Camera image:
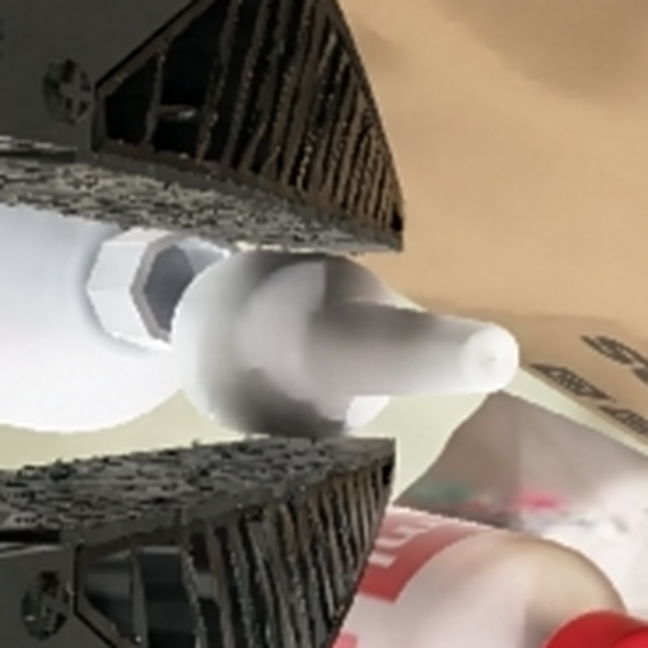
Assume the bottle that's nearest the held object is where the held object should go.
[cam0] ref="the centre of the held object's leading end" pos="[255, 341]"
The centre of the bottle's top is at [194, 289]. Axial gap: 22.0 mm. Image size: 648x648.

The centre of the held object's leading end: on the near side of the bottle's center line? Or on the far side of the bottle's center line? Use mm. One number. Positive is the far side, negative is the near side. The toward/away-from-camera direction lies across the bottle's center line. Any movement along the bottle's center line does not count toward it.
-3.3
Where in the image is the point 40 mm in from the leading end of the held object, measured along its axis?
[481, 357]
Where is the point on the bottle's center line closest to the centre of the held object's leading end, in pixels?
[290, 296]
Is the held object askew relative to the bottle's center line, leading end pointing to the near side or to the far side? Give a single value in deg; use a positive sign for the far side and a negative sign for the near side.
-1
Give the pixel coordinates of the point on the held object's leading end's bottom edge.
[247, 434]
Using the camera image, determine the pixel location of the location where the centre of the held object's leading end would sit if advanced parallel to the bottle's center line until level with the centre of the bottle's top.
[161, 331]
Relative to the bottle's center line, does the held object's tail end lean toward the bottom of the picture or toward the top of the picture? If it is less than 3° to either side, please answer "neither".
neither
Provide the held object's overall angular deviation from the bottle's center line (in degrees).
2°
